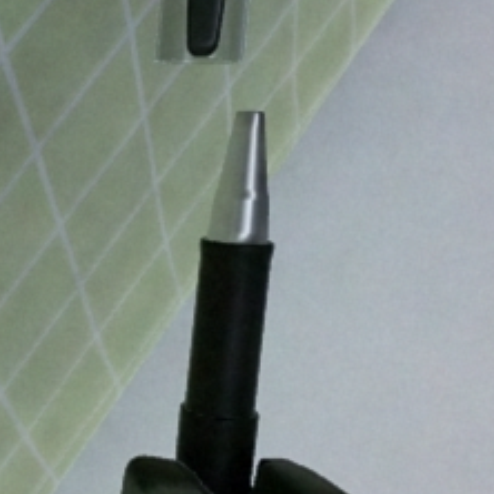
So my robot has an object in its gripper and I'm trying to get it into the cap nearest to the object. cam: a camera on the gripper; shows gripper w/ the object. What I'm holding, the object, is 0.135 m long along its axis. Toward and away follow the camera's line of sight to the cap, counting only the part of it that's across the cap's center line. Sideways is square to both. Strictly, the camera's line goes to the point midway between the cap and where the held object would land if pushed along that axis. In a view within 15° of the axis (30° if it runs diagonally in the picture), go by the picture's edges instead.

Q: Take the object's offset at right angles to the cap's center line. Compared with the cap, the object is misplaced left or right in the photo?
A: Right
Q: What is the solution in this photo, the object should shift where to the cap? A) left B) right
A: A
